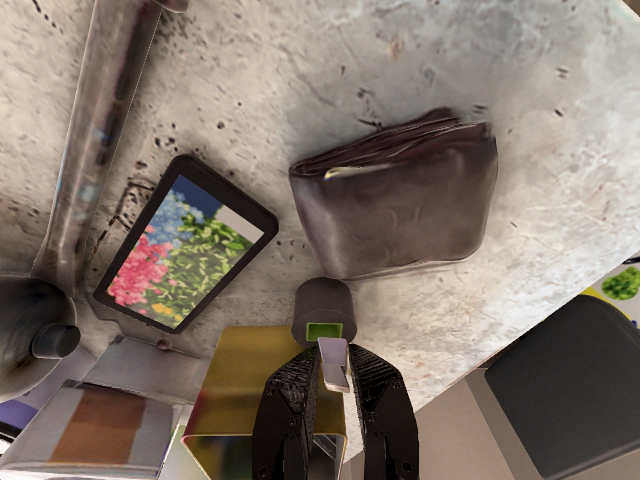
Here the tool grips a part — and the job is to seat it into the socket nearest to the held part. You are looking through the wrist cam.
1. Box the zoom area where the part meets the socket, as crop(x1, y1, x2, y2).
crop(290, 300, 390, 400)
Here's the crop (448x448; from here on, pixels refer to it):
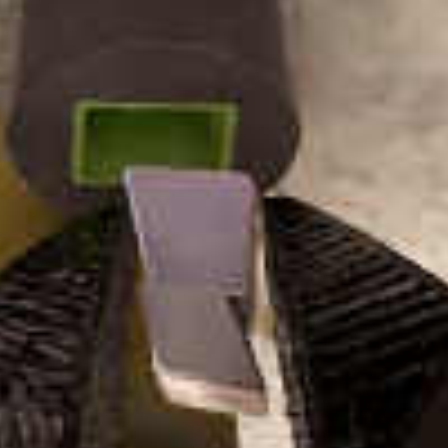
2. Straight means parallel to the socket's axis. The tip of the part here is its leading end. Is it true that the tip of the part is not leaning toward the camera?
No
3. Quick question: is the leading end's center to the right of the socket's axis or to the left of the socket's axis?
Right
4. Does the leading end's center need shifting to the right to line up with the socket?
No
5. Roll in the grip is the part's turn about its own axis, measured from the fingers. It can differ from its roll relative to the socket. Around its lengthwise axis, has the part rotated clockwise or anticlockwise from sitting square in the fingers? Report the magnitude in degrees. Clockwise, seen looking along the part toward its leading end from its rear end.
0 degrees
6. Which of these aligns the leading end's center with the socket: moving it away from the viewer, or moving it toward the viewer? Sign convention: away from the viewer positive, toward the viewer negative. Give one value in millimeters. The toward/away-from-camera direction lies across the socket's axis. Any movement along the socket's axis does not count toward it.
-1.9
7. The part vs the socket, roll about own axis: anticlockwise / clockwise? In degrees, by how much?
8 degrees anticlockwise
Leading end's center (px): (192, 191)
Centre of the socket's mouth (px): (153, 145)
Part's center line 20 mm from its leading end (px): (181, 312)
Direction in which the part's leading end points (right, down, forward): [0.13, -0.67, 0.73]
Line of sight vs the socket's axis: 53 degrees
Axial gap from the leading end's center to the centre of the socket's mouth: 8.2 mm
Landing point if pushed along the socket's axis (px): (190, 150)
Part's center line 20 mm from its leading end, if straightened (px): (199, 303)
